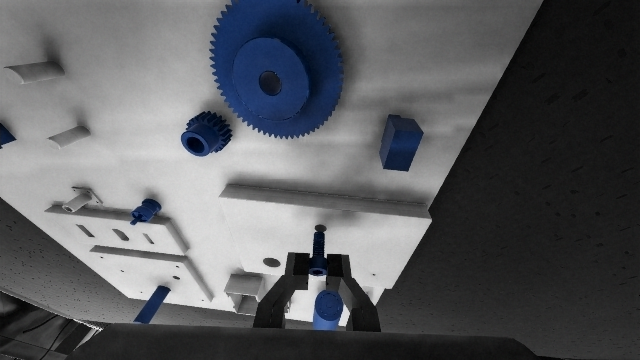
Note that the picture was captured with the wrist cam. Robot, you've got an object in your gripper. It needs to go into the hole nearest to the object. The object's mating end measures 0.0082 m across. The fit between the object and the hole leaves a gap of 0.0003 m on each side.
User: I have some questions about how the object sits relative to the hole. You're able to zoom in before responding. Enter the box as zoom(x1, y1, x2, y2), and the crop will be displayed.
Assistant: zoom(260, 180, 360, 280)
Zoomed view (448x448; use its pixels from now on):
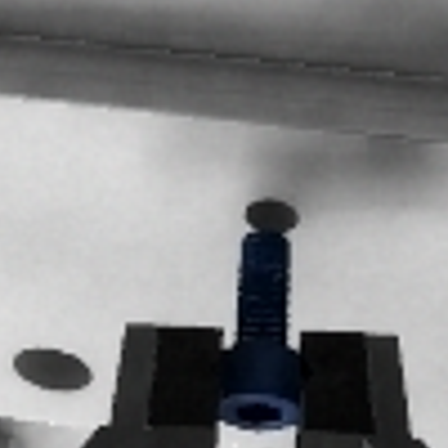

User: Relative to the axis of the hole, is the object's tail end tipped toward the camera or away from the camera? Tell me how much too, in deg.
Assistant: away, 4°

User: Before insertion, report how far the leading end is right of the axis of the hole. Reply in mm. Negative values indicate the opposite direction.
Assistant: -0.5
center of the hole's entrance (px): (271, 217)
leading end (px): (265, 241)
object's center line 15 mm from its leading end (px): (262, 326)
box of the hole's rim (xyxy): [245, 199, 297, 234]
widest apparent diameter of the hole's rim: 53 px
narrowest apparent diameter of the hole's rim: 34 px
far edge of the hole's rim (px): (269, 233)
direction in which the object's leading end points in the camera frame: [0.03, -0.68, 0.74]
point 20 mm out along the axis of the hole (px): (259, 323)
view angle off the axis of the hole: 52°
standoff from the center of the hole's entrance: 3.9 mm
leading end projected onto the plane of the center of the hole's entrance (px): (268, 222)
